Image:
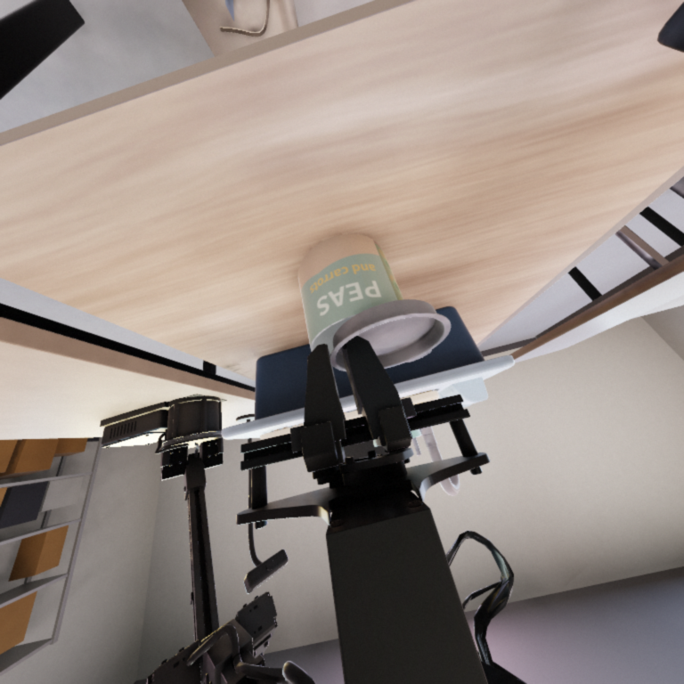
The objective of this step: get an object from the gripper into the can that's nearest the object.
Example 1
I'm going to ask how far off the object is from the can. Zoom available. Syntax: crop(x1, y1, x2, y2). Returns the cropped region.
crop(280, 160, 570, 450)
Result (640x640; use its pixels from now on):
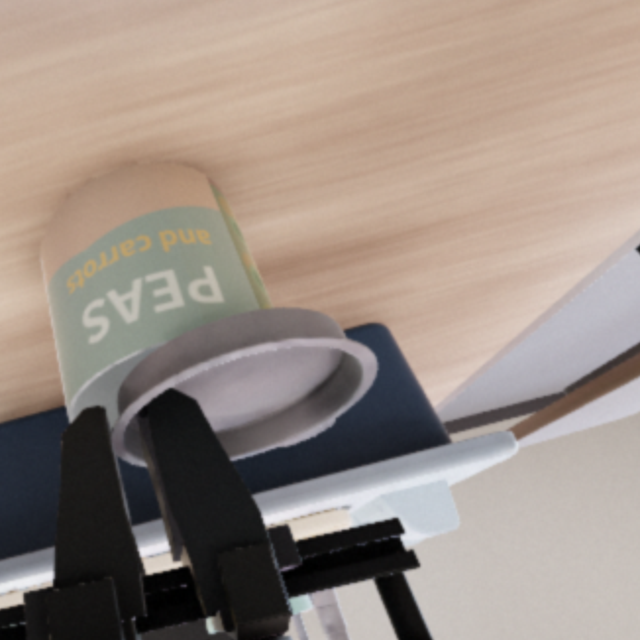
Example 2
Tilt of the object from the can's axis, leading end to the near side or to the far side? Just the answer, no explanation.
Far side
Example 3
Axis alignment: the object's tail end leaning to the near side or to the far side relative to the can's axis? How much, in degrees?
2° to the near side
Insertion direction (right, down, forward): [-0.22, -0.88, 0.41]
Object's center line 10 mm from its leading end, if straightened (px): [240, 417]
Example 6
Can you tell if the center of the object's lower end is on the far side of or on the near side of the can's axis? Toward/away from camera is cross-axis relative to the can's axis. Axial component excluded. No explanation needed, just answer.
Near side
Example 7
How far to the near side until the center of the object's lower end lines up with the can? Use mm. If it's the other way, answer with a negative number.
-5.0
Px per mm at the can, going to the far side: 1.5
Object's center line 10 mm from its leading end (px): [240, 416]
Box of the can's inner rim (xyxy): [72, 332, 289, 441]
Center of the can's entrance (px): [181, 397]
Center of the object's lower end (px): [228, 382]
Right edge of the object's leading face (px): [343, 346]
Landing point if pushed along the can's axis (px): [225, 375]
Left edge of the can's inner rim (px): [79, 429]
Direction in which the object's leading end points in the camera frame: [-0.21, -0.87, 0.45]
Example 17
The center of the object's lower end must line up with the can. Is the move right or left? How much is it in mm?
13.1 mm left
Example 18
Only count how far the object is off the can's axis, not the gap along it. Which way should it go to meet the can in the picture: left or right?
Left
